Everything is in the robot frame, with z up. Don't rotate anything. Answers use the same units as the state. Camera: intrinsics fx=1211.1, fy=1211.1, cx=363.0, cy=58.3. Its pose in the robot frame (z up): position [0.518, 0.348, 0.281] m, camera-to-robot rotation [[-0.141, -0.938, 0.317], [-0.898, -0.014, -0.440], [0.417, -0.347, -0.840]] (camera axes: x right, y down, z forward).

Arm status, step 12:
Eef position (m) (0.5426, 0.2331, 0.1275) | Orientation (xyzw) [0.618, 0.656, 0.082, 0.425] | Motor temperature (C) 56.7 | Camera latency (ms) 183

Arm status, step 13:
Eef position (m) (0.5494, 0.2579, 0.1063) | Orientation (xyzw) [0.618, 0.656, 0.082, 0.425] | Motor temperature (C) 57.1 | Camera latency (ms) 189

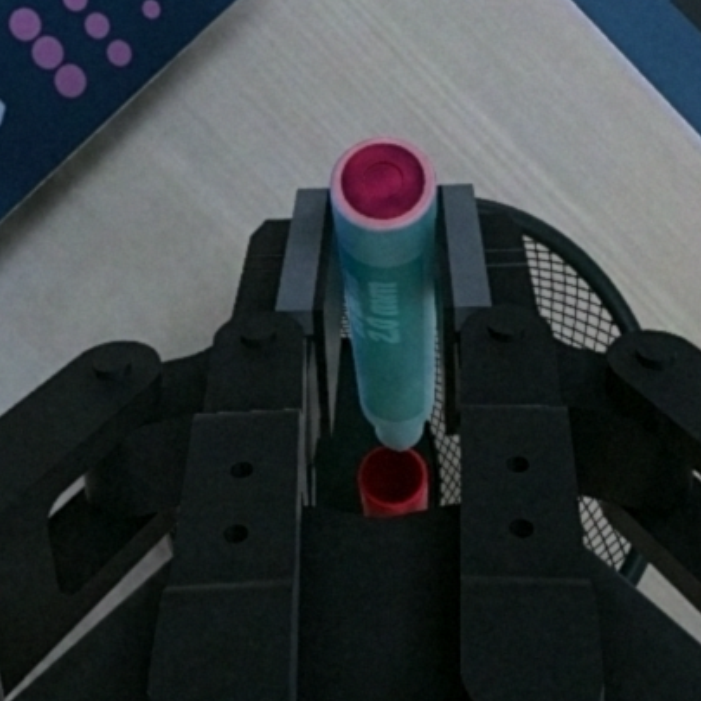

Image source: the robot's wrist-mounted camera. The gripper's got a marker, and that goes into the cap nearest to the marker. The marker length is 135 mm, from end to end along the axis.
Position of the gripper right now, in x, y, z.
(0.5494, 0.2579, 0.1063)
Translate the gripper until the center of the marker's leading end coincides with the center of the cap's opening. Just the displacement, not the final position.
(-0.0066, 0.0025, -0.0015)
